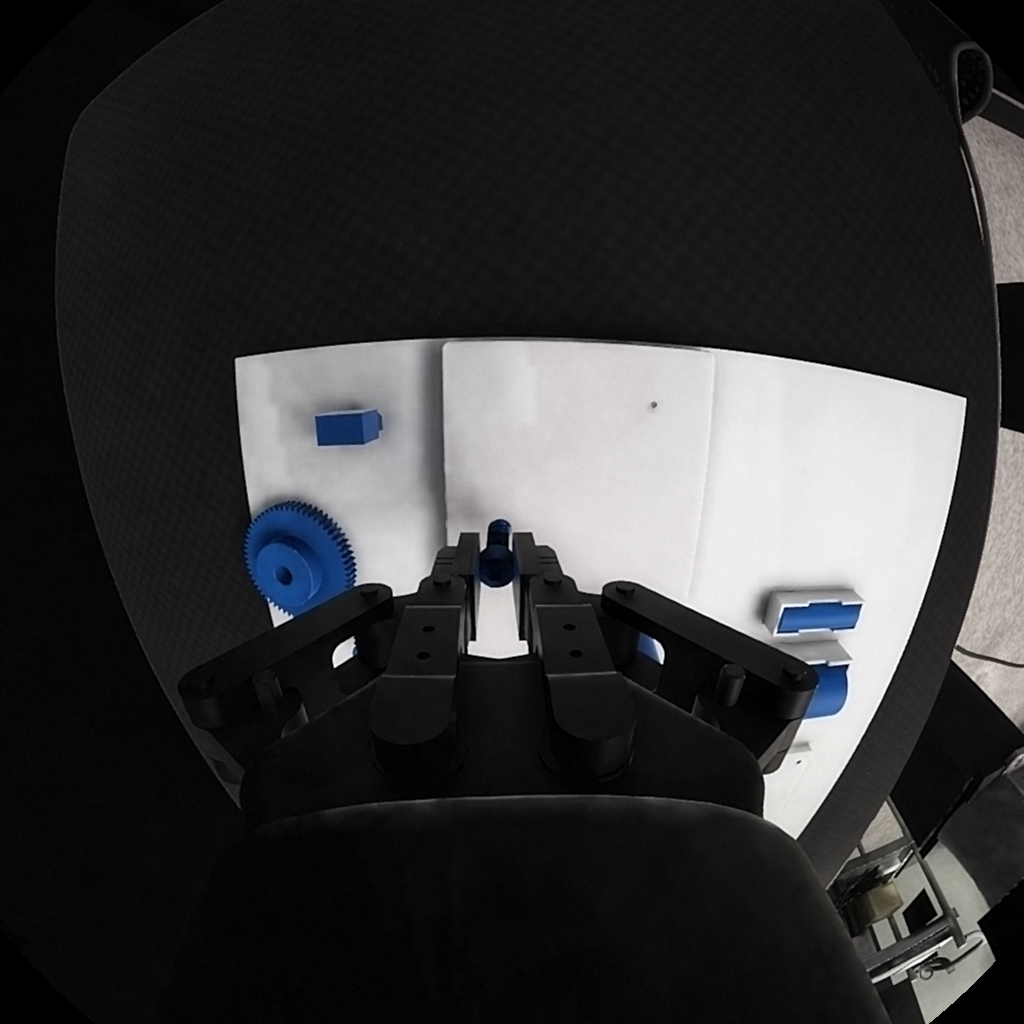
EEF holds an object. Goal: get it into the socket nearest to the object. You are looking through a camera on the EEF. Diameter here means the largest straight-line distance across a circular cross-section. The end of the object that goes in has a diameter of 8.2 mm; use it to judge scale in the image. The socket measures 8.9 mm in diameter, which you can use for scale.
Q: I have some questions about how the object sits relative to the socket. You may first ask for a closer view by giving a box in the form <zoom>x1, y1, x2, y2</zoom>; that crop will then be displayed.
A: <zoom>440, 480, 570, 610</zoom>
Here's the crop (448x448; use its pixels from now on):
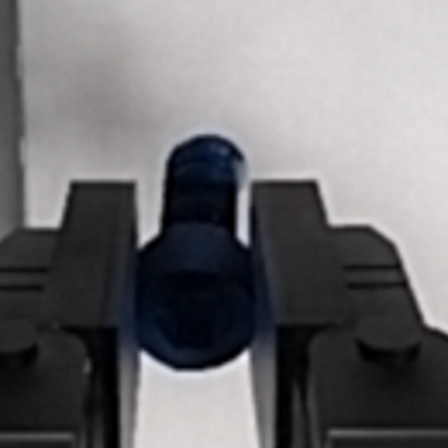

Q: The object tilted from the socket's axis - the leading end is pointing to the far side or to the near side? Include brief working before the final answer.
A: Leading end at x=201, y=166
20 mm back along its center line: x=195, y=272
If it were straight, that would be at x=176, y=235
The difference has a component of 30.9 px to the far side
At about 9.1 px/mm, that's 30.9 / 9.1 = 3.4 mm
Its back end leans asin(3.4 / 20) = 10° that way, so its leading end points to the near side
Answer: Near side

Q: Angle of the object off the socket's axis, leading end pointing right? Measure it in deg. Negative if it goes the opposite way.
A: -9

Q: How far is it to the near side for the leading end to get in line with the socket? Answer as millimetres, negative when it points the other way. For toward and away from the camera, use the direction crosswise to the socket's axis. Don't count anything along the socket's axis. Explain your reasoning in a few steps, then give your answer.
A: Leading end at x=201, y=166, socket at x=208, y=170
Gap along the axis ≈ 11.0 mm
Pushed straight in, it lands at x=213, y=134
Its miss has a component of 35.2 px to the near side
Scale that way ≈ 7.91 px/mm
Offset = 35.2 / 7.91 = 4.5 mm
Answer: -4.5
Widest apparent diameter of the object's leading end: 75 px
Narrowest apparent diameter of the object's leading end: 63 px
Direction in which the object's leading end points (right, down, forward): [0.01, -0.50, 0.86]
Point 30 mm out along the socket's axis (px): x=172, y=272
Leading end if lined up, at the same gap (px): x=196, y=203
